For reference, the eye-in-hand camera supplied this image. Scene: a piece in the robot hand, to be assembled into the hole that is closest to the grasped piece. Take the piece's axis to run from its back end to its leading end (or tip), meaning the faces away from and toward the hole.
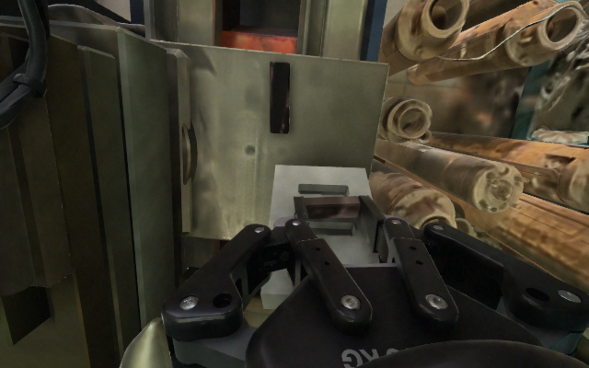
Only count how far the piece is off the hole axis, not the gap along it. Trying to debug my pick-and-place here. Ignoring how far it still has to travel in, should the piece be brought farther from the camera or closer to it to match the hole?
Closer
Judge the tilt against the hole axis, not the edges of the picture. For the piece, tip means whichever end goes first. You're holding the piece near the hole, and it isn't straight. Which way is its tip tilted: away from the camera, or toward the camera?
toward
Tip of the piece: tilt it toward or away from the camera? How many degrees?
Away, 3°
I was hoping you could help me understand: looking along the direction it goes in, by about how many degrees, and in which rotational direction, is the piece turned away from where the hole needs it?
4° counterclockwise
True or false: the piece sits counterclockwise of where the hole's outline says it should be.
True.
